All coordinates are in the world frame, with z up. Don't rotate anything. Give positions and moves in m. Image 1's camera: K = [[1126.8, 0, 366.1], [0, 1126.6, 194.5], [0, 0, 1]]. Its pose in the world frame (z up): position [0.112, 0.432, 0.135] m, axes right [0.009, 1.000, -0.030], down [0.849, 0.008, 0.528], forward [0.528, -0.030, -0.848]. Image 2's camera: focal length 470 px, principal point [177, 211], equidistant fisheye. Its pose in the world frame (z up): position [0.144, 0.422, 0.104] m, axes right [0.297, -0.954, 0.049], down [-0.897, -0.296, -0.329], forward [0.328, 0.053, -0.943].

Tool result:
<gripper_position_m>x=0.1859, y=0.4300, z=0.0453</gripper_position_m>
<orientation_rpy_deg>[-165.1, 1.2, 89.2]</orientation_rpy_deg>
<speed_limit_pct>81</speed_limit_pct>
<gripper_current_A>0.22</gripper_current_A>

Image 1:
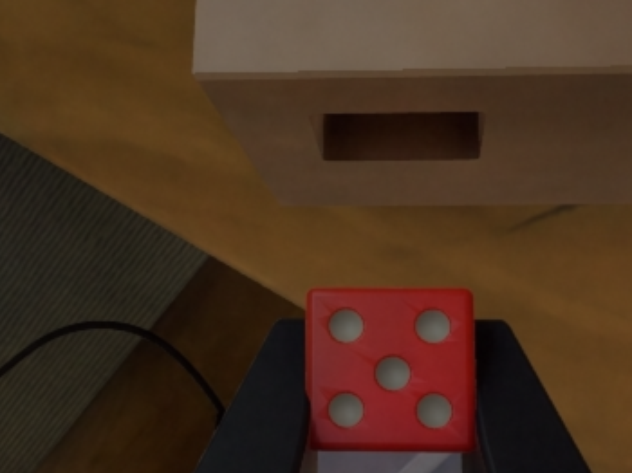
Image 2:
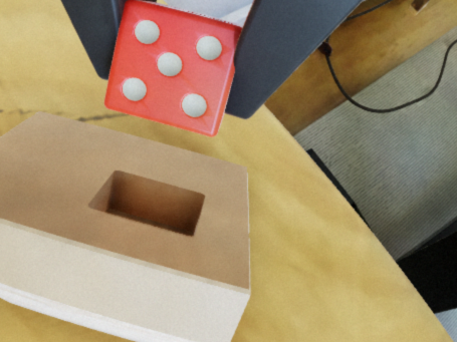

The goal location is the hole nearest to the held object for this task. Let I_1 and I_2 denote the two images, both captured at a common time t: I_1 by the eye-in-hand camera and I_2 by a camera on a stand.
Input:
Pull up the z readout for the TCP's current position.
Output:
0.0453 m
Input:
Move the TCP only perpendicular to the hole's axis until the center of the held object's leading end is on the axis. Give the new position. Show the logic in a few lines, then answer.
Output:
Now at x=0.1859, y=0.4300, z=0.0453
Move by x=0.0076, y=0.0006, z=-0.0072
x: 0.1859 + 0.0076 = 0.1935
y: 0.4300 + 0.0006 = 0.4306
z: 0.0453 - 0.0072 = 0.0381
=> x=0.1935, y=0.4306, z=0.0381
